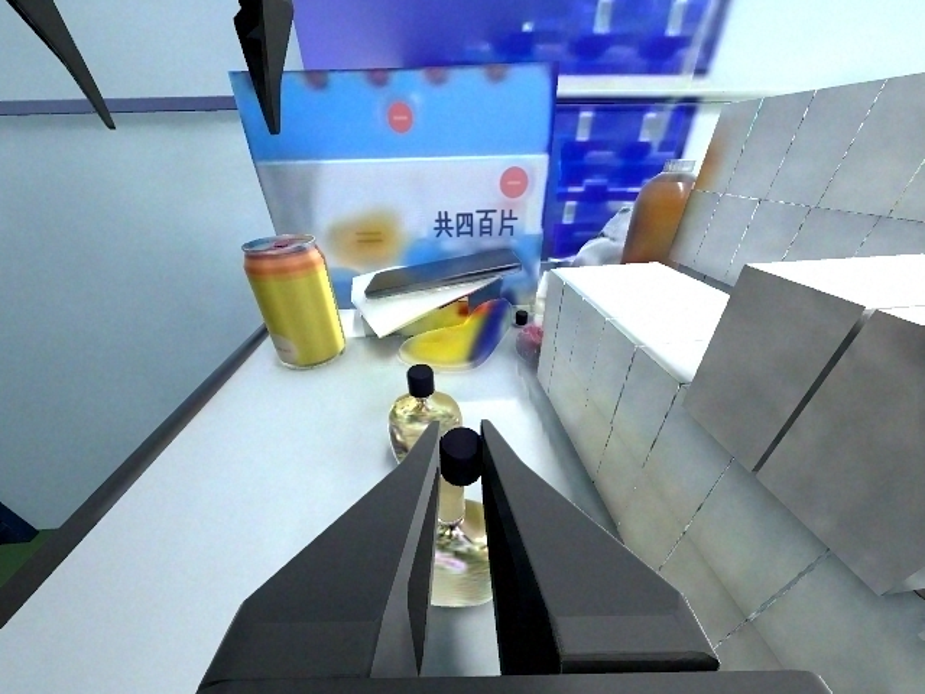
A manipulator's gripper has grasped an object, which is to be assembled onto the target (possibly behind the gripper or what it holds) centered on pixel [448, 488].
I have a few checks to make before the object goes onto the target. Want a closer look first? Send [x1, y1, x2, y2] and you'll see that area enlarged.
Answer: [380, 380, 530, 530]
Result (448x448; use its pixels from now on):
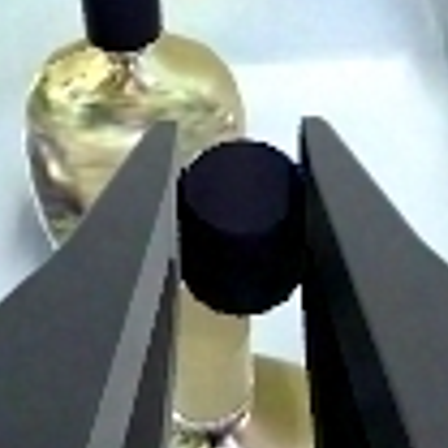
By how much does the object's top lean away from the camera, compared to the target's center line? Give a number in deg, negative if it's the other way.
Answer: -1
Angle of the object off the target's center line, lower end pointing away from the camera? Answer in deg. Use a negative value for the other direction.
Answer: 1
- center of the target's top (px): x=203, y=323
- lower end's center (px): x=242, y=262
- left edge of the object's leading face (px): x=178, y=266
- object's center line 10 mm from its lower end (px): x=241, y=206
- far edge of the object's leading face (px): x=237, y=210
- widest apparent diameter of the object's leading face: 127 px
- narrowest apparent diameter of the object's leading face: 108 px
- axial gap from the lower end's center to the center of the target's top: 8.8 mm
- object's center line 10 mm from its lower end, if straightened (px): x=239, y=205
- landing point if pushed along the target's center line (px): x=243, y=308
